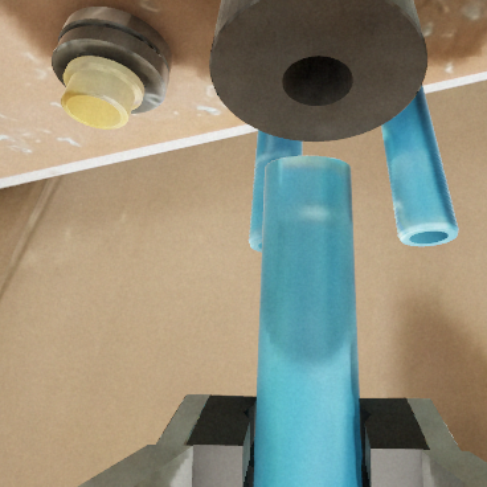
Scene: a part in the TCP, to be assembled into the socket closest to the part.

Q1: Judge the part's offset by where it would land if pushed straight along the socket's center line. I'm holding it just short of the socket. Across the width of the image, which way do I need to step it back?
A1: To the right.
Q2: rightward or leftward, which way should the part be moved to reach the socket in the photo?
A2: rightward
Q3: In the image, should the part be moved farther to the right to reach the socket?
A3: Yes
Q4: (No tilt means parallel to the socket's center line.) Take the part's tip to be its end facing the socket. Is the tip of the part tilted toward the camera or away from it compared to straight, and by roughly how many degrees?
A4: Toward the camera, 15°
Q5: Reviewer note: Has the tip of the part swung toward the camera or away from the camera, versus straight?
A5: The tip has swung 15° toward the camera.
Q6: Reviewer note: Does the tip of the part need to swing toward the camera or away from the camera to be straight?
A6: The tip needs to swing 15° away from the camera.
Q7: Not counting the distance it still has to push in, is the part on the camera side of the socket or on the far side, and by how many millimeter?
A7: On the camera side, 5.8 mm.
